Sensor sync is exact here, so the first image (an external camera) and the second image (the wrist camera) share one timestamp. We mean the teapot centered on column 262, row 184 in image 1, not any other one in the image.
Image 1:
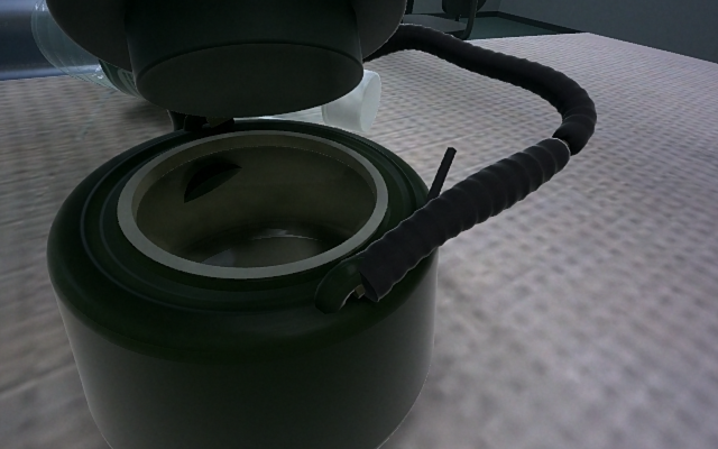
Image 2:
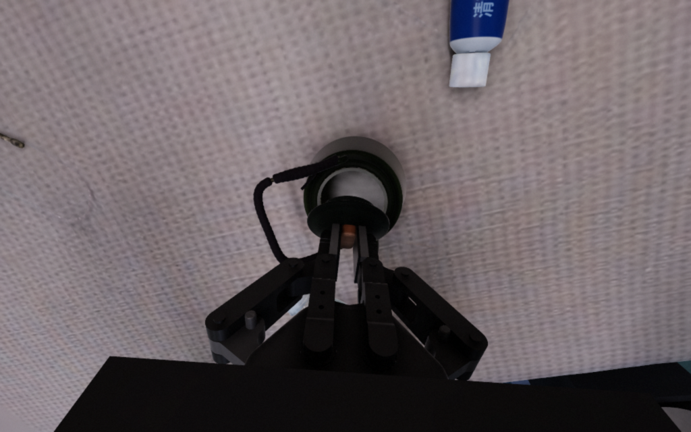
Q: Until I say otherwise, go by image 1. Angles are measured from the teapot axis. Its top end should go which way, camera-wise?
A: Toward the camera.
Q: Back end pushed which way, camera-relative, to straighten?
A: Toward the camera.
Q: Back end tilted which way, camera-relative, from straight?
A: Away from the camera.
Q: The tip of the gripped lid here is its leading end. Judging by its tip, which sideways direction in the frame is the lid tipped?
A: Right
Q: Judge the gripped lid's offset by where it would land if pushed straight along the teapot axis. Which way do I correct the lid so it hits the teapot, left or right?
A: left
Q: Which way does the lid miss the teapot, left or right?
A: right
